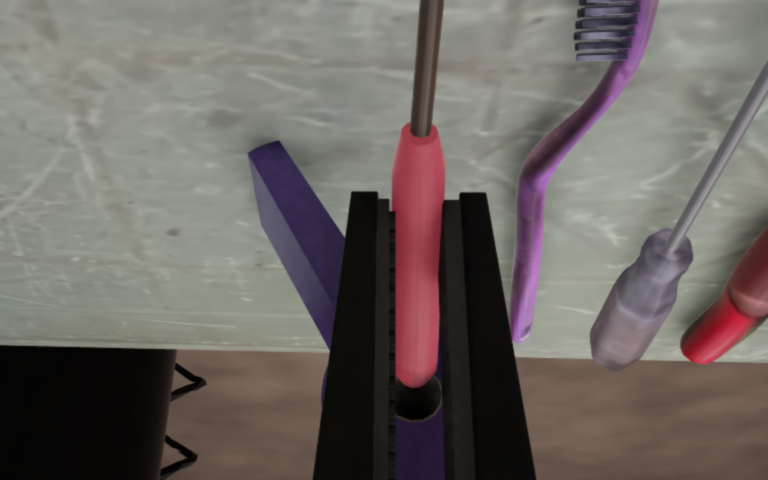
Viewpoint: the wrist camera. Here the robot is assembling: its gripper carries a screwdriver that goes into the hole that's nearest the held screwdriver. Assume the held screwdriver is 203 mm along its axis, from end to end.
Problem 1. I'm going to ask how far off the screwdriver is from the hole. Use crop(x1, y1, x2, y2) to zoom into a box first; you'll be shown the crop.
crop(290, 290, 470, 470)
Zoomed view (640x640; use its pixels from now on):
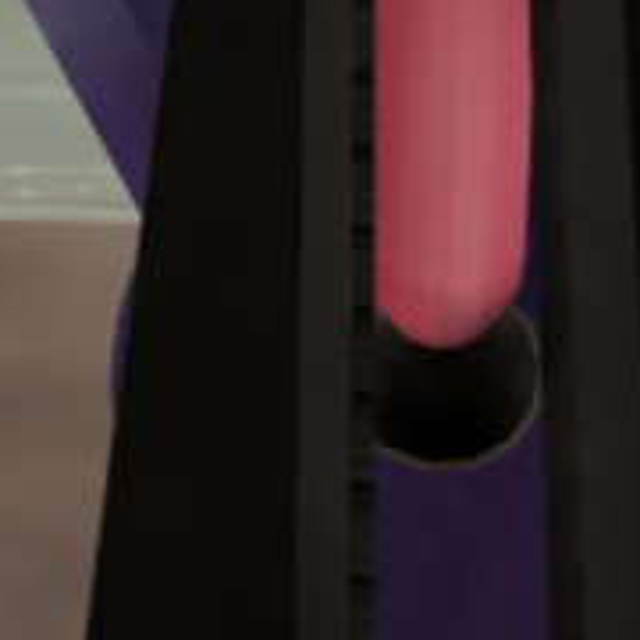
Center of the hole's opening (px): [439, 369]
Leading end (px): [441, 300]
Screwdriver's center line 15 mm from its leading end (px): [449, 163]
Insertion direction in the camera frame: [-0.02, 0.51, 0.86]
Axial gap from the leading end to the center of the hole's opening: 2.0 mm
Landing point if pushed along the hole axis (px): [439, 312]
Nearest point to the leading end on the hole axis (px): [440, 358]
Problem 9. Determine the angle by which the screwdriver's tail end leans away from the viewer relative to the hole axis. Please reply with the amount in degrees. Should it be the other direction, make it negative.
10
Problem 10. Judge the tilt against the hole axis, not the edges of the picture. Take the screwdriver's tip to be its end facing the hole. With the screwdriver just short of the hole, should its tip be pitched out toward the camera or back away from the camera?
Back away from the camera
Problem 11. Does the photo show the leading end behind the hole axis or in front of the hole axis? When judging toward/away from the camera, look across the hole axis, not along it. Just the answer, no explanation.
Behind
